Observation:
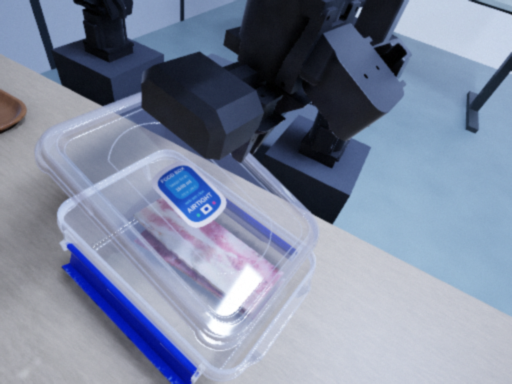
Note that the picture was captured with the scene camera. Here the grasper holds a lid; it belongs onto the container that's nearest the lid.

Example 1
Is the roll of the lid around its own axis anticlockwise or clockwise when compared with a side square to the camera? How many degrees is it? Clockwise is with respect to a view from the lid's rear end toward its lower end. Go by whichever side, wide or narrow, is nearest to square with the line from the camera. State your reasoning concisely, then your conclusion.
Across its lower end, its midline runs from (108,112) to (281,290)
Square to the camera, that would run from (64,142) to (301,245)
So it's rolled about 26° clockwise
Answer: 26° clockwise

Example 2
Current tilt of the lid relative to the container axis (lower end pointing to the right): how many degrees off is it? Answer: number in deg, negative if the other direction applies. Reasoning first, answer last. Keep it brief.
Lower end at (191,197)
10 mm back along its center line: (194,191)
If it were straight, that would be at (191,189)
The difference has a component of 2.5 px to the right
At about 1.27 px/mm, that's 2.5 / 1.27 = 2.0 mm
Its rear end leans asin(2.0 / 10) = 12° that way, so its lower end points to the left
Answer: -12

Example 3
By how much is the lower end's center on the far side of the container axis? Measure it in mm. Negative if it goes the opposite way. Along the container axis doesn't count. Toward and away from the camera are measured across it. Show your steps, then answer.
Lower end at (191,197), container at (190,233)
Gap along the axis ≈ 30.4 mm
Pushed straight on, it lands at (190,219)
Its miss has a component of 14.2 px further from the camera
Scale that way ≈ 0.93 px/mm
Offset = 14.2 / 0.93 = 15.3 mm
Answer: 15.3

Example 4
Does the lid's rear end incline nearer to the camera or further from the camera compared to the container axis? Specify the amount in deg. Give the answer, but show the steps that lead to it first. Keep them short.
Lower end at (191,197)
10 mm back along its center line: (194,191)
If it were straight, that would be at (191,189)
The difference has a component of 1.7 px nearer to the camera
At about 0.92 px/mm, that's 1.7 / 0.92 = 1.8 mm
Its rear end leans asin(1.8 / 10) = 10° that way, so its lower end points further from the camera
Answer: 10° nearer
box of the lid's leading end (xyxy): [19, 86, 323, 368]
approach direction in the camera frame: [-0.18, 0.66, 0.73]
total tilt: 16°
